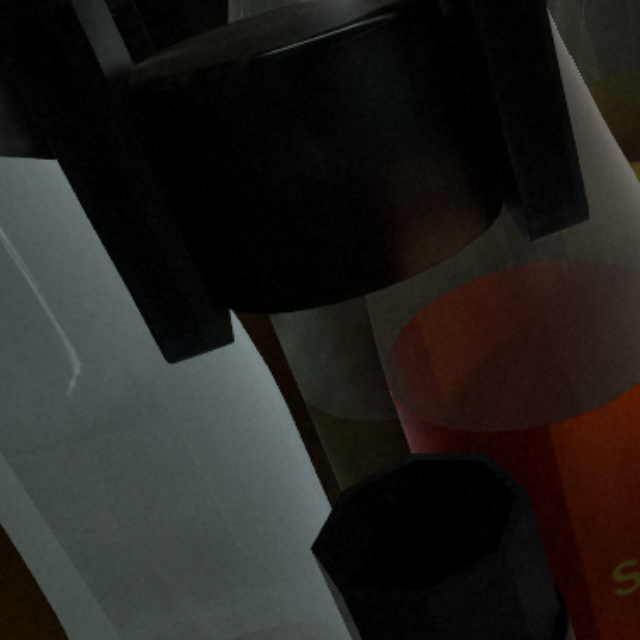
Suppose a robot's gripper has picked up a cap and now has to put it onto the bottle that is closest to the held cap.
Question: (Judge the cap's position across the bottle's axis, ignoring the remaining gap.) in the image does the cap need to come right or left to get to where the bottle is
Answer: left
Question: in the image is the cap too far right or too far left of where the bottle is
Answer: too far right
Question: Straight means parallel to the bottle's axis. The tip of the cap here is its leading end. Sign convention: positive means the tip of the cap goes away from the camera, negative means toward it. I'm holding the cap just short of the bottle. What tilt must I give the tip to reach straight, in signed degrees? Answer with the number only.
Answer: 9
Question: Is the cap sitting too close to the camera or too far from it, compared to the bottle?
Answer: Too far
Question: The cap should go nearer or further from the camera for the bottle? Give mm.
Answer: Nearer, 6.2 mm.
